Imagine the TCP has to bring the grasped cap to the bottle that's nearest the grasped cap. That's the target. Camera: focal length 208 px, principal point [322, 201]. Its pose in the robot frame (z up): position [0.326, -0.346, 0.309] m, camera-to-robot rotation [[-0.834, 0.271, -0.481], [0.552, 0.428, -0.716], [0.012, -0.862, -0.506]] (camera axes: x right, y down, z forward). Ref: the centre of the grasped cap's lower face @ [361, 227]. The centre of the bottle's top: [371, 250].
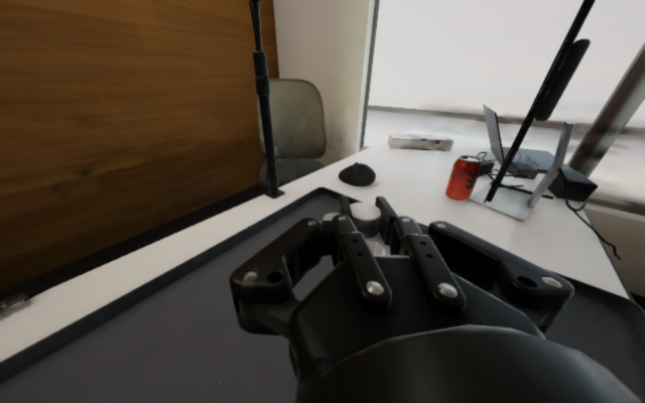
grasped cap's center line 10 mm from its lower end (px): [363, 217]
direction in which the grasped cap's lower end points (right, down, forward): [-0.03, 0.86, 0.51]
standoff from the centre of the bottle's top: 10 mm
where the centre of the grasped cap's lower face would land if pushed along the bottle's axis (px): [360, 237]

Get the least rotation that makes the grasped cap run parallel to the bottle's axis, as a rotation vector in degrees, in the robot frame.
[0, 1, 0]

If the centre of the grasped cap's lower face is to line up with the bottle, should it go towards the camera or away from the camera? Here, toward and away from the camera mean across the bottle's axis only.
towards

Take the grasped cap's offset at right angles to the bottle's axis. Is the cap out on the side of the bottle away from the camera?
Yes

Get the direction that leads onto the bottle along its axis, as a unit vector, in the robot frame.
[0.00, 0.00, -1.00]

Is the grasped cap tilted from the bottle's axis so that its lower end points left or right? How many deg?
1 degree left

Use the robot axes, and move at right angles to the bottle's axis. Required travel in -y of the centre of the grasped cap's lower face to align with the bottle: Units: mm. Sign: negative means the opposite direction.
-15

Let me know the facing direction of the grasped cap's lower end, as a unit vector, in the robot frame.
[0.01, -0.01, -1.00]
